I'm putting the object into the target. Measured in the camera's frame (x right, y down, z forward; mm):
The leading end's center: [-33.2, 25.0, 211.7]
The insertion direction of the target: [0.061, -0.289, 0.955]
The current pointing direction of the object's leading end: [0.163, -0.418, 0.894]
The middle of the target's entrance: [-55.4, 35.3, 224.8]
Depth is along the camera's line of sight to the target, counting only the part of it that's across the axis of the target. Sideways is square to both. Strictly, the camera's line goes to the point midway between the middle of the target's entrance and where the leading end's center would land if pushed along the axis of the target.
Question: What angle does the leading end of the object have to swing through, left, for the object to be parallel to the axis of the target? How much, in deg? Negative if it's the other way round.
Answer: 1

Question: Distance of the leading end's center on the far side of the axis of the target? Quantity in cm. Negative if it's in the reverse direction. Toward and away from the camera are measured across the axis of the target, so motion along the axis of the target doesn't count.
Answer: -2.4

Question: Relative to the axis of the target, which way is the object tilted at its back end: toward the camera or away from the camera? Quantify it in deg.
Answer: away, 10 degrees

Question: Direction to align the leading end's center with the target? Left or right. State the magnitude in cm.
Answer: left, 1.2 cm
